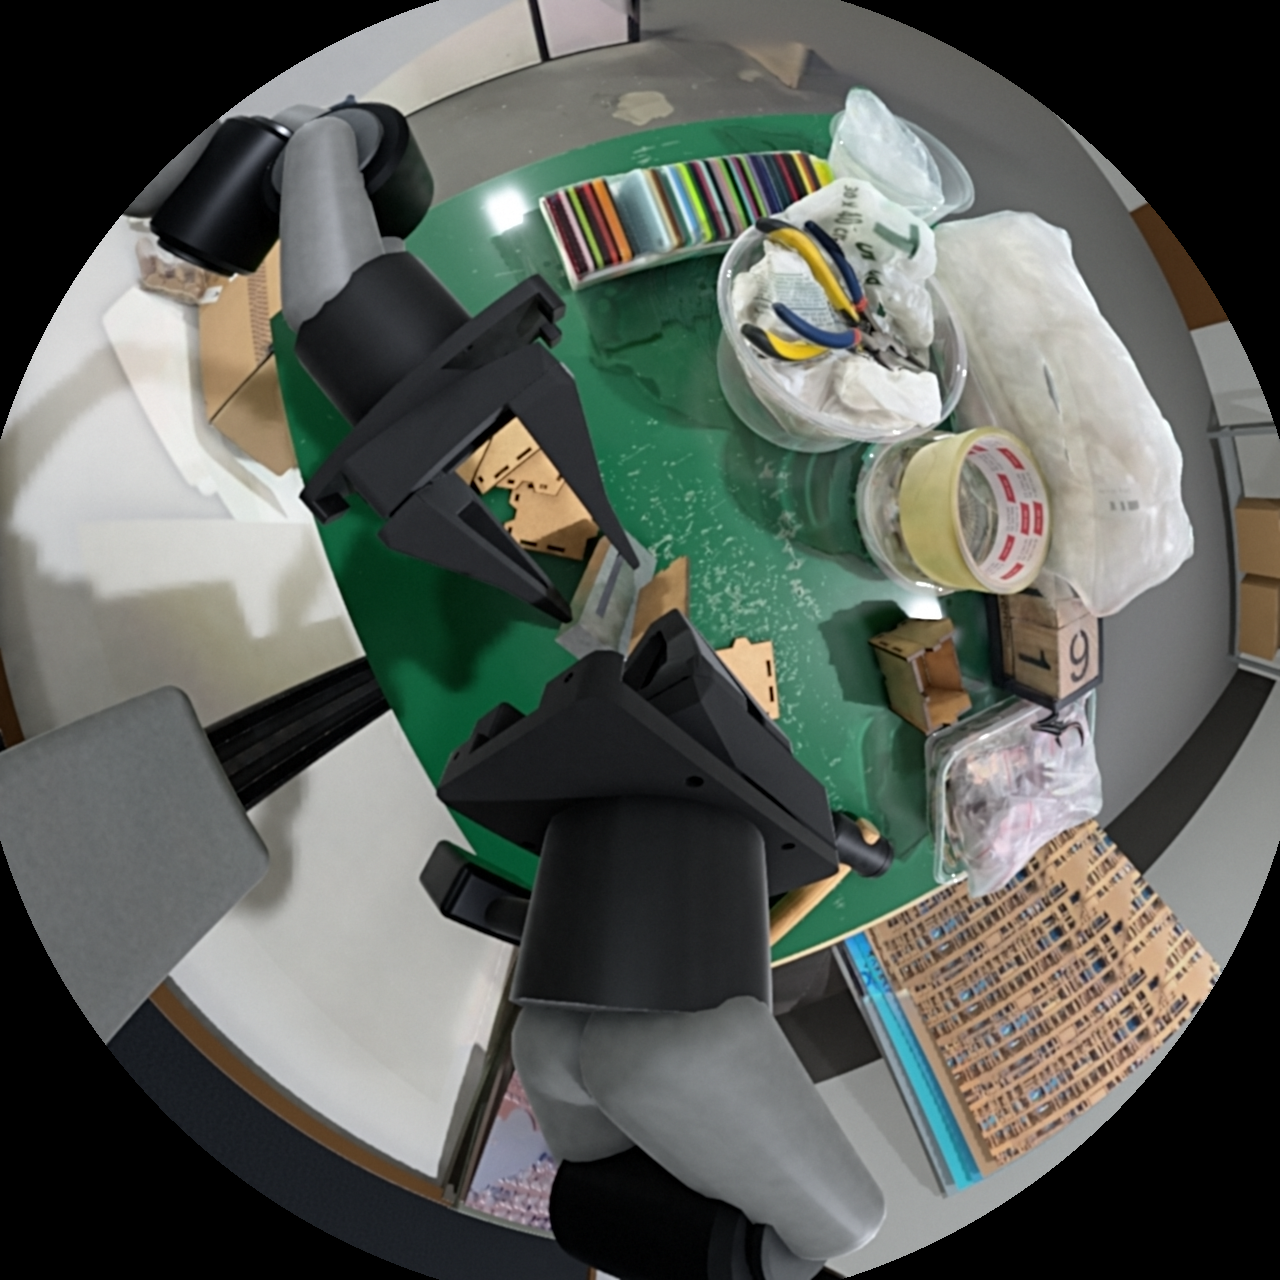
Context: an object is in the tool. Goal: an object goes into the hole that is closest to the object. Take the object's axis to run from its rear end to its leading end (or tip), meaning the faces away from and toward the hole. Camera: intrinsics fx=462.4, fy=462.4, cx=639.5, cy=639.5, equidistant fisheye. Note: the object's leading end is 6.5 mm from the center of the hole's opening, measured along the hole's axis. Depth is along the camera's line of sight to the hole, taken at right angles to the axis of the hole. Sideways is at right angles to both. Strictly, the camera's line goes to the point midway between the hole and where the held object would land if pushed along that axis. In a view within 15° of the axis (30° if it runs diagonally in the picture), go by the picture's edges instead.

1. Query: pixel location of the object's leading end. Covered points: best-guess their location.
(635, 623)

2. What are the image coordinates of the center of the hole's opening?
(613, 577)

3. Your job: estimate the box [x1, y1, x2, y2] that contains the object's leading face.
[627, 589, 642, 663]

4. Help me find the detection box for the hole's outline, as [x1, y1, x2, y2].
[595, 543, 627, 619]

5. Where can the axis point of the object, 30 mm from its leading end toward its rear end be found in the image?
(685, 588)

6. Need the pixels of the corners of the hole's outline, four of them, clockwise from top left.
(621, 543), (627, 549), (602, 619), (595, 612)

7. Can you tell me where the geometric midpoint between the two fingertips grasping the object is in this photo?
(669, 620)

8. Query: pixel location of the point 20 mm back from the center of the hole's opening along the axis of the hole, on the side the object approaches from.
(640, 555)

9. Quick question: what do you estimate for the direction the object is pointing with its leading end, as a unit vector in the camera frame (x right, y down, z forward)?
[-0.73, 0.48, 0.49]

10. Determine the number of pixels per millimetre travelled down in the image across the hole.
2.0

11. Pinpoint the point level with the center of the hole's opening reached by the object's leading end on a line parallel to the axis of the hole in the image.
(626, 629)

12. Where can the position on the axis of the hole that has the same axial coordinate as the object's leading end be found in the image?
(621, 570)

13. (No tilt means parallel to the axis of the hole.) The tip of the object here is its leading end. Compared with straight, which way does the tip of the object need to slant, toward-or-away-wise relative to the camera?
Away from the camera

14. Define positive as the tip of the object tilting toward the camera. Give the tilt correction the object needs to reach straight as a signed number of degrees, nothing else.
-5

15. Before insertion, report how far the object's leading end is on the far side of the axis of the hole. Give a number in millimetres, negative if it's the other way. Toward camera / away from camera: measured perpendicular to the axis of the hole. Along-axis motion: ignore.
-17.2

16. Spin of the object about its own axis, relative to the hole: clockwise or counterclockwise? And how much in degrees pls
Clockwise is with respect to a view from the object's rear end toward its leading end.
0 degrees

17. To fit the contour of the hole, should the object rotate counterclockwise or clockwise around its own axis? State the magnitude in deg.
0 degrees
